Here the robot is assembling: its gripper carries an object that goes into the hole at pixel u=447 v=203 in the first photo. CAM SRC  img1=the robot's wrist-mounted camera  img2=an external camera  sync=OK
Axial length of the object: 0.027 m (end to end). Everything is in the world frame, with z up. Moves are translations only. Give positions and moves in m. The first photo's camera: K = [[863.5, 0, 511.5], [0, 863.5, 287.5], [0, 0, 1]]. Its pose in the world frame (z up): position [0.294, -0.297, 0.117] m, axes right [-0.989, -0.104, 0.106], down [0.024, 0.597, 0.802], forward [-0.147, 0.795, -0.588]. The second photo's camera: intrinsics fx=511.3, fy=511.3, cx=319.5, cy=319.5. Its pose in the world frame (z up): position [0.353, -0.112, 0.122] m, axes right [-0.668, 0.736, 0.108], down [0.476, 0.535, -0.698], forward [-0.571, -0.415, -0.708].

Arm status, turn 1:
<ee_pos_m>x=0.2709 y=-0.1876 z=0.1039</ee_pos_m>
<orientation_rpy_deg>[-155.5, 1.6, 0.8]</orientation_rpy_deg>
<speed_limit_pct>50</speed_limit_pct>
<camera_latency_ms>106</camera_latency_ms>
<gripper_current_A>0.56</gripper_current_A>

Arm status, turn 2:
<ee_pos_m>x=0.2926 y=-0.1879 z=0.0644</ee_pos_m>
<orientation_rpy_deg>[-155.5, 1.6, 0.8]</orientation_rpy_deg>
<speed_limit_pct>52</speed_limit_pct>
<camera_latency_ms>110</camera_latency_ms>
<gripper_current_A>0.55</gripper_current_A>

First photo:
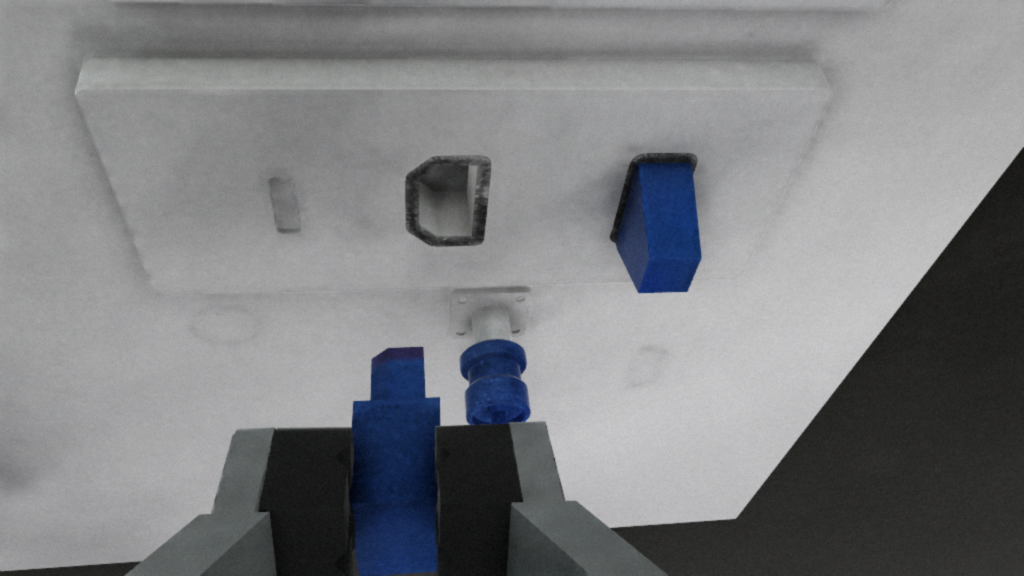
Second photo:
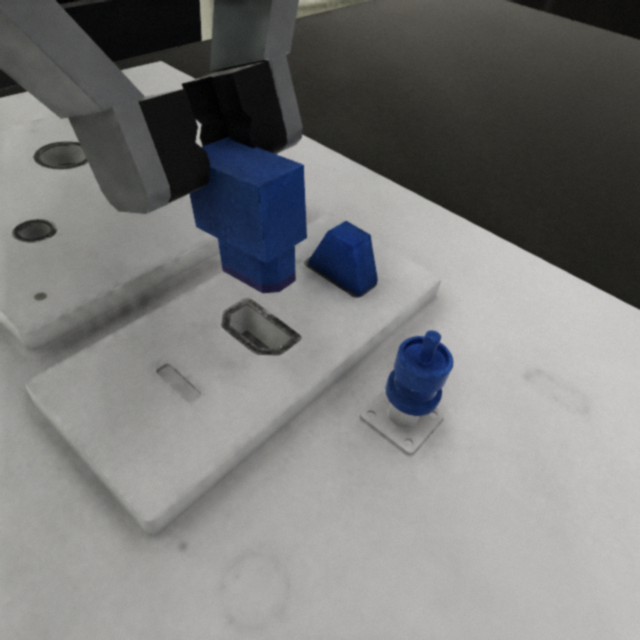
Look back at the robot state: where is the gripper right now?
x=0.2926 y=-0.1879 z=0.0644
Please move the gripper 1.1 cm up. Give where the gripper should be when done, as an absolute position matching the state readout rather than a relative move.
x=0.2926 y=-0.1879 z=0.0754
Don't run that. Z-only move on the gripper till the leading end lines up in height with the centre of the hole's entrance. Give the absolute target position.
x=0.2926 y=-0.1879 z=0.0336
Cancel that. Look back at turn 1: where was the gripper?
x=0.2709 y=-0.1876 z=0.1039
